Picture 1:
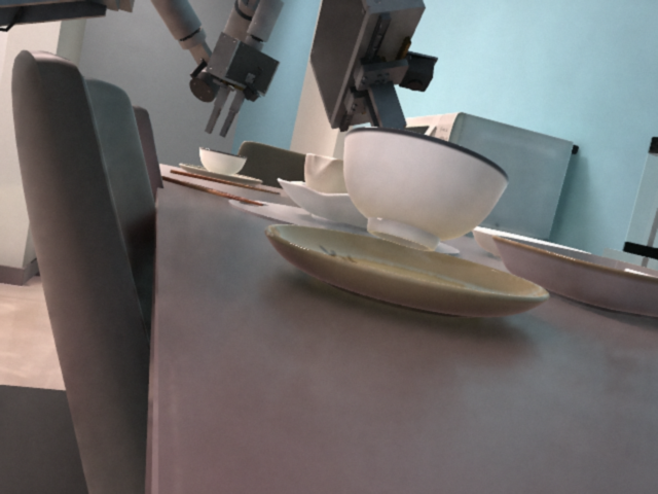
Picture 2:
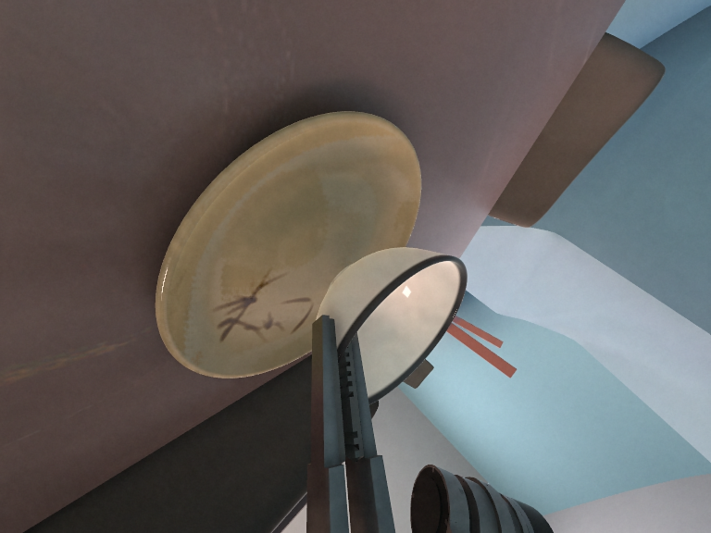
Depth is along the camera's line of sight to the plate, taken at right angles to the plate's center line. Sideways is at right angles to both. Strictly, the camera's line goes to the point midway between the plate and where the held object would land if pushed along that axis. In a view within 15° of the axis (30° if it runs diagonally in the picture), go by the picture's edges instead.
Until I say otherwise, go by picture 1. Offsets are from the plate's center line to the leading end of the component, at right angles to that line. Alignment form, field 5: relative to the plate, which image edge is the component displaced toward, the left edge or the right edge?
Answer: Left edge
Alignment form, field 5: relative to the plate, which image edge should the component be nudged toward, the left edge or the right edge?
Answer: Right edge
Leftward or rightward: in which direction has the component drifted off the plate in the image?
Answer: Leftward
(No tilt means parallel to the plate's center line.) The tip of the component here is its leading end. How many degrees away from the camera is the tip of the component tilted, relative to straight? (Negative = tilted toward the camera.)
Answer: -11°
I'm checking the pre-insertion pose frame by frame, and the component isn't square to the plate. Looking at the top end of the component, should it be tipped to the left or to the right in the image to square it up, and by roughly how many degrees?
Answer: To the left, about 4°
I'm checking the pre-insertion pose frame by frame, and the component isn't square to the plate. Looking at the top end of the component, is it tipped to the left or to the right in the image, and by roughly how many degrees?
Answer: To the right, about 4°
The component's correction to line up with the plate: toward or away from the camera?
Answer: Away
